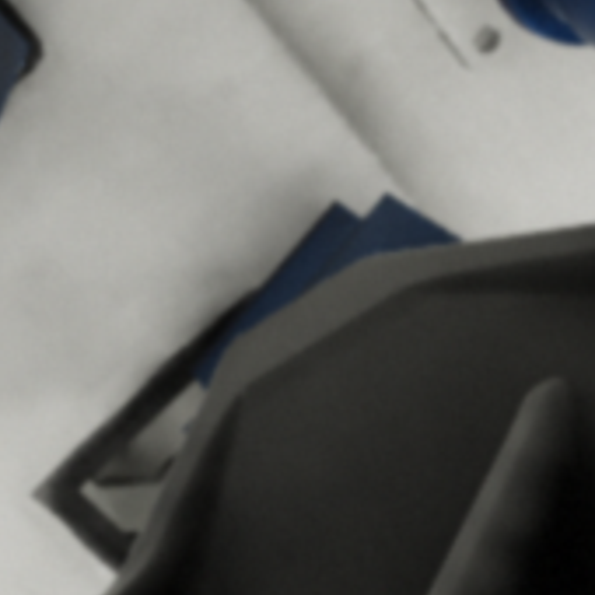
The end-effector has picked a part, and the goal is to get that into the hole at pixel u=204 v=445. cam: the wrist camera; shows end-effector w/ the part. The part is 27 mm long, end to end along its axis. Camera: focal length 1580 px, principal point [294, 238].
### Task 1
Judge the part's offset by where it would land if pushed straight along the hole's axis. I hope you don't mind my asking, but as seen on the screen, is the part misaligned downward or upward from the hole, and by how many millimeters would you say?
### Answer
Upward, 10.7 mm
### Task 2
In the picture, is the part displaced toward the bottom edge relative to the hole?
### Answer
No
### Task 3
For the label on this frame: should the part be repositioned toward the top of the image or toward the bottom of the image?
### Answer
Bottom
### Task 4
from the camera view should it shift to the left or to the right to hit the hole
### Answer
to the left
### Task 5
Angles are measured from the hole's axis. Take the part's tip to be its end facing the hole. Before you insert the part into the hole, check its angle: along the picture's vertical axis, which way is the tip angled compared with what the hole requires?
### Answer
Down
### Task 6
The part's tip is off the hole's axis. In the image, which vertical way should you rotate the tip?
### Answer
Up
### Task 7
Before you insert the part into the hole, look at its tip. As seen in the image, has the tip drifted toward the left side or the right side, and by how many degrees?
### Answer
The right side, 5 degrees
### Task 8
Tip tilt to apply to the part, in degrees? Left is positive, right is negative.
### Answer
+5°
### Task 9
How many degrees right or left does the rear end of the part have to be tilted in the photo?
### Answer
5° right.
